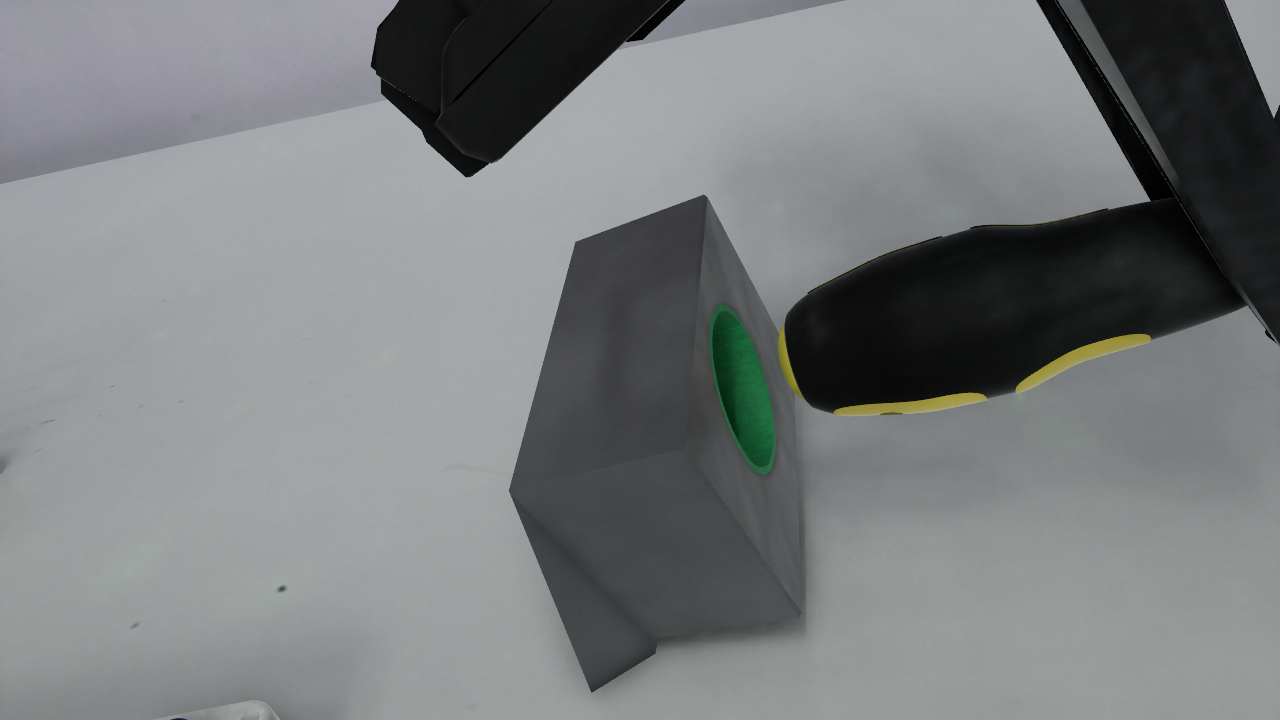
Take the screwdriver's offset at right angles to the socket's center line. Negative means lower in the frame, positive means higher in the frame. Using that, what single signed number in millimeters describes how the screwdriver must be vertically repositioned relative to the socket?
-2.2 mm

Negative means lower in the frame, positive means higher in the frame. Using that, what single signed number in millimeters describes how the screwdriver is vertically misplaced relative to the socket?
+2.2 mm

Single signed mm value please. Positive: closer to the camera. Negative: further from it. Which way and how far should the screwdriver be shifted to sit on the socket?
-1.5

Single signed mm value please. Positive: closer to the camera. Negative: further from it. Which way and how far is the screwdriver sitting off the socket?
1.5

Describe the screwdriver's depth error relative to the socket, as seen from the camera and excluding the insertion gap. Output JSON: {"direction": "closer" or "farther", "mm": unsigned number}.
{"direction": "closer", "mm": 1.5}
